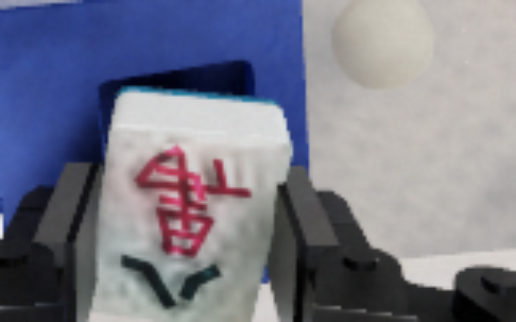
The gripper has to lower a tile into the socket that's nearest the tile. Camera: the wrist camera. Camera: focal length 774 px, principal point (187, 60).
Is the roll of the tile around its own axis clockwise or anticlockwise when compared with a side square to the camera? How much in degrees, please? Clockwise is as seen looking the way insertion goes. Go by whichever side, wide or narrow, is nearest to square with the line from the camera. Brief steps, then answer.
Across its leading end, its midline runs from (106, 170) to (262, 192)
Square to the camera, that would run from (105, 181) to (264, 181)
So it's rolled about 9° clockwise
Final answer: clockwise, 9°
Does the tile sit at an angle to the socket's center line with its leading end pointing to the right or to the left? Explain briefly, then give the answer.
Leading end at (185, 181)
10 mm back along its center line: (185, 207)
If it were straight, that would be at (190, 200)
The difference has a component of 6.7 px to the left
At about 4.99 px/mm, that's 6.7 / 4.99 = 1.3 mm
Its rear end leans asin(1.3 / 10) = 7° that way, so its leading end points to the right
Final answer: right
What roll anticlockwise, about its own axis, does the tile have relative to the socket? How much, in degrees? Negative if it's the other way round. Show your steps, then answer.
Across its leading end, its midline runs from (106, 170) to (262, 192)
Matched to the socket, that would run from (106, 186) to (264, 176)
So it's rolled about 13° clockwise
Final answer: -13
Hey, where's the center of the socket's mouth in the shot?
(183, 164)
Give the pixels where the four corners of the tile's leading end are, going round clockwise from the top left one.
(119, 75), (283, 99), (243, 276), (94, 256)
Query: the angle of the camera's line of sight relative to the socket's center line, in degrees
21°
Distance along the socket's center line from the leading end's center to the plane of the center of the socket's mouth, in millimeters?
9.0 mm
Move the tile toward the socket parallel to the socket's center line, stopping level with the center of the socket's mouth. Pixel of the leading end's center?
(181, 166)
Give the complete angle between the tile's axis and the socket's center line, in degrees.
11°
